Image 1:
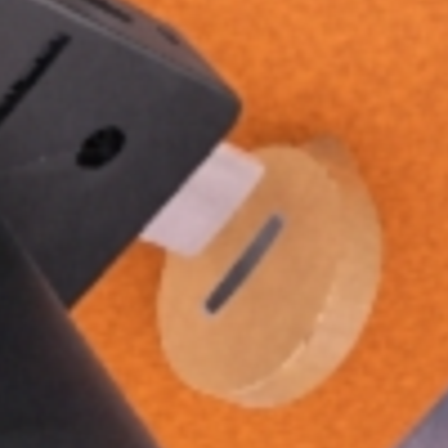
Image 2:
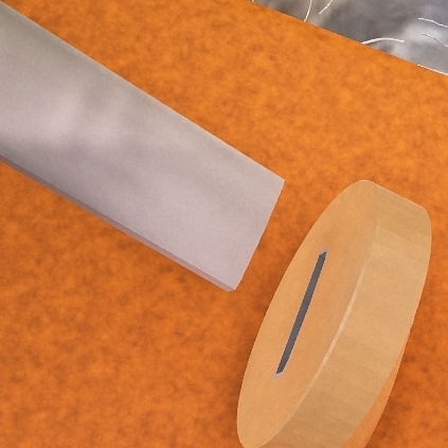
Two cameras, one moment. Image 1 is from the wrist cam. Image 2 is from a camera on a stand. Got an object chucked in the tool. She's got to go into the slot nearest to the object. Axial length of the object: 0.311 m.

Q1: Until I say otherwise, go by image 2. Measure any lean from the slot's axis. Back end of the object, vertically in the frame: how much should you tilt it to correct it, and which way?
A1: 6°, down
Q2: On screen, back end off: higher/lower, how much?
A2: Higher, 6°
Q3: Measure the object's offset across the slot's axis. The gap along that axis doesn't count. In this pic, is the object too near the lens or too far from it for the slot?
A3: Too far
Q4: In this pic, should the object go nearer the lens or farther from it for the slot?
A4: Nearer
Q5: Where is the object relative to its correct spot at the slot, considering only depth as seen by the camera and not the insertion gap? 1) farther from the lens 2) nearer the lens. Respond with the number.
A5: 1
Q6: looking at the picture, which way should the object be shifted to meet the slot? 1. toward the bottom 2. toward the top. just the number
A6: 1
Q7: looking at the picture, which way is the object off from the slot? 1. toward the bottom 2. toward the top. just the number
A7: 2
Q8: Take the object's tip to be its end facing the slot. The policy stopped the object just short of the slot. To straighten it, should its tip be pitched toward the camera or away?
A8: Its tip should be pitched toward the camera.
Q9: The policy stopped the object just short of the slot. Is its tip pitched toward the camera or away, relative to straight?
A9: Its tip is pitched away from the camera.
